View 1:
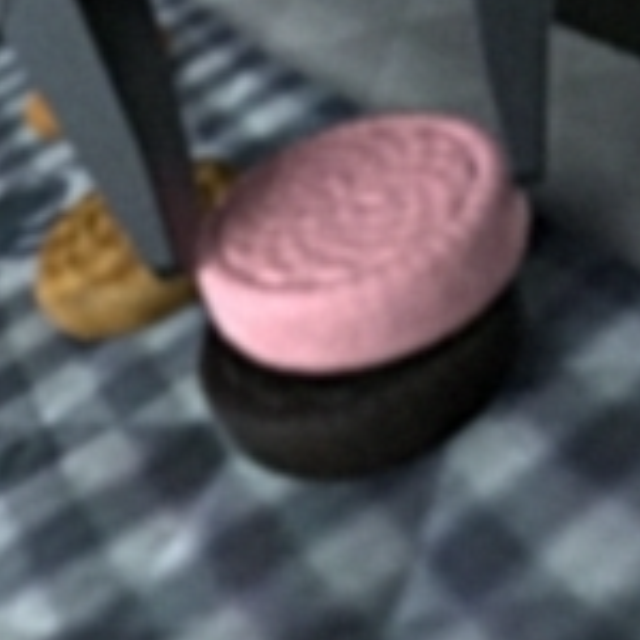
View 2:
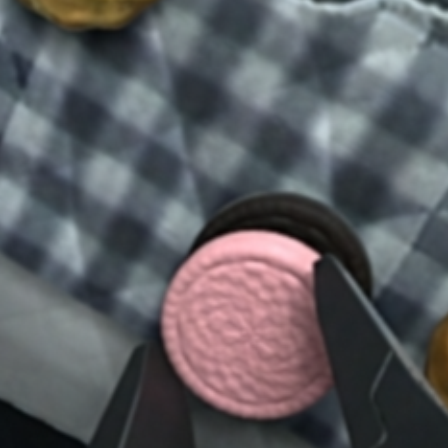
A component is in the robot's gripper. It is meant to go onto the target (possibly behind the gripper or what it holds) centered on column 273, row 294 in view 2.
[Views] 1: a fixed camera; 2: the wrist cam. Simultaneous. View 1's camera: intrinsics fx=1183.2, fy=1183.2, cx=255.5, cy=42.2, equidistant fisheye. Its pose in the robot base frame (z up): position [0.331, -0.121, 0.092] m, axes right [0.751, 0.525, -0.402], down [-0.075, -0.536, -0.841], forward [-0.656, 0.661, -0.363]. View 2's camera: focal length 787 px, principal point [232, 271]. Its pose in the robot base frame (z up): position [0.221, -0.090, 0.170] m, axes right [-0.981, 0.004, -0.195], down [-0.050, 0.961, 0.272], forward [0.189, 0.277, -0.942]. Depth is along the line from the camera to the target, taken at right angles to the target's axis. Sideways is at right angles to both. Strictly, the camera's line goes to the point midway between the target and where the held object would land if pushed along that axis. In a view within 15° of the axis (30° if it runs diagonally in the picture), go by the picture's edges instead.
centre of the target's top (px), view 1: [343, 302]
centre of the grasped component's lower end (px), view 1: [371, 263]
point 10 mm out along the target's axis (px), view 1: [312, 239]
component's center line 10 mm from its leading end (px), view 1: [346, 196]
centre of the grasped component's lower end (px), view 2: [260, 318]
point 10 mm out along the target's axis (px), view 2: [266, 308]
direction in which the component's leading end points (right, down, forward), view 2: [0.24, -0.32, 0.92]
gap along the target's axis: 2.2 mm
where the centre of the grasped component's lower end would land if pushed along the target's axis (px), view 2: [262, 314]
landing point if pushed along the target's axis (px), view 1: [377, 276]
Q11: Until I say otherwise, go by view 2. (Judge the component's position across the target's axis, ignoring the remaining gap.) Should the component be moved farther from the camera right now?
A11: No
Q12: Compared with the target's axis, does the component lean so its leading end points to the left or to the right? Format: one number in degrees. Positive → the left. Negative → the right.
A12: -1
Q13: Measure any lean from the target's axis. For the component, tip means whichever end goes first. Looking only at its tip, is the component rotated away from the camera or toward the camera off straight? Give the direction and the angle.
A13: Toward the camera, 4°
